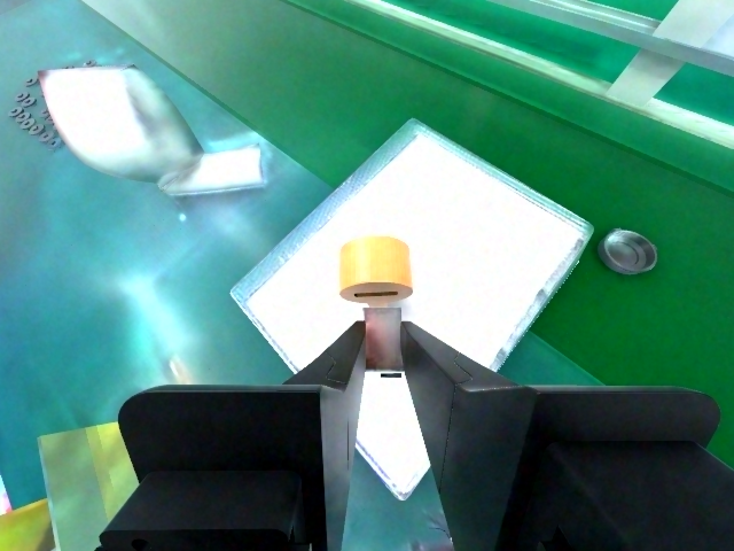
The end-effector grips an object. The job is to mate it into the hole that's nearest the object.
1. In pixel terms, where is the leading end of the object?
[381, 307]

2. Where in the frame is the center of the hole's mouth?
[376, 294]

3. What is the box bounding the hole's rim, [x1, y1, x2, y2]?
[354, 291, 398, 297]

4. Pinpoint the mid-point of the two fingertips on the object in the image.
[379, 332]

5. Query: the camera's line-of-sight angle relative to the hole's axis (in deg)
73

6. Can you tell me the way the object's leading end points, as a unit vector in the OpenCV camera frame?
[0.00, -0.91, 0.41]

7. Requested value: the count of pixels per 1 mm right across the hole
2.1

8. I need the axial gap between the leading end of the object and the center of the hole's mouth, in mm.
6.7

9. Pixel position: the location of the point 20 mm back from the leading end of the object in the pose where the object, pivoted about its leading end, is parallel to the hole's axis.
[383, 351]

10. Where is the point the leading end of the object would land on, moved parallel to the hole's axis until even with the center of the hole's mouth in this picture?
[381, 294]

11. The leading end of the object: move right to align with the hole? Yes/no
No

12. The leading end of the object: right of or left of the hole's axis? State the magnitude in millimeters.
2.4 mm right

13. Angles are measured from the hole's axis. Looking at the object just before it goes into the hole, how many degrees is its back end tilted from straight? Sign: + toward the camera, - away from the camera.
+3°

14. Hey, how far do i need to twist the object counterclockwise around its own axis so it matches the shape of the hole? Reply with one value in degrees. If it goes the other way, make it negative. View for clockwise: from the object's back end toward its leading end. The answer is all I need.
5
